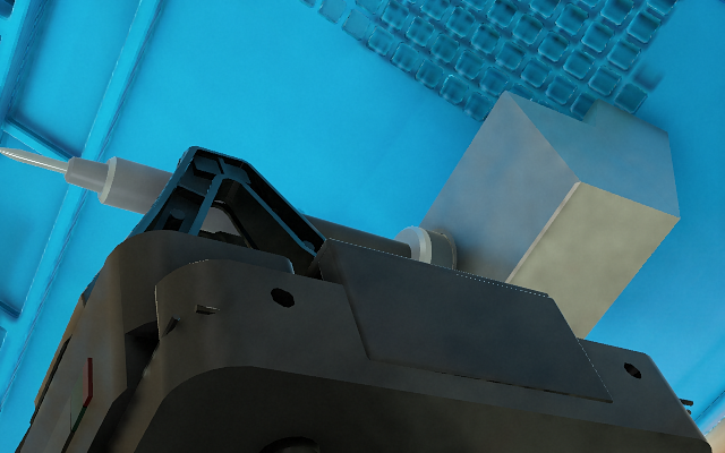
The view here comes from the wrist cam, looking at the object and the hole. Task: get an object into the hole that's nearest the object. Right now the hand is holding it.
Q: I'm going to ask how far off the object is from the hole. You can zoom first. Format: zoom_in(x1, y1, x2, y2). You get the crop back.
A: zoom_in(360, 220, 500, 360)
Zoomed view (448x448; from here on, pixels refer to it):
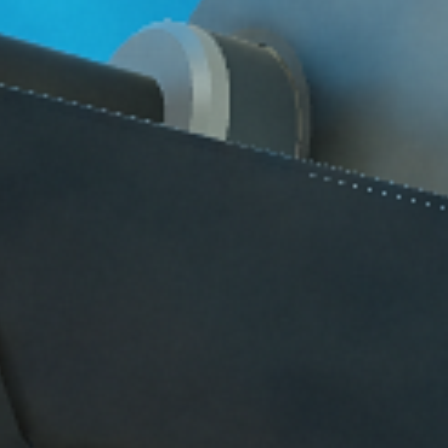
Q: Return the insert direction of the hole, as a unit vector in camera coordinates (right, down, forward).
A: [0.85, 0.25, 0.46]
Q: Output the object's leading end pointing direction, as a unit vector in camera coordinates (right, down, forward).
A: [0.86, 0.25, 0.45]
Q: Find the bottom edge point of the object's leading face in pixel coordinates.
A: (204, 272)
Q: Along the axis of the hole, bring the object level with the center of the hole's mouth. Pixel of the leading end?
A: (251, 163)
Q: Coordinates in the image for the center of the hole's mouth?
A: (225, 161)
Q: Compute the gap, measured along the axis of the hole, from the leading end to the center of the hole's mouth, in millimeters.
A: 1.4 mm
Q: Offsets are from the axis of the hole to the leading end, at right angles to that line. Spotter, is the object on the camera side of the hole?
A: Yes
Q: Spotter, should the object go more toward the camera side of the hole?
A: No
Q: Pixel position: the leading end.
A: (235, 159)
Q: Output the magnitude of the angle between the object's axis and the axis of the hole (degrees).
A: 1 degree
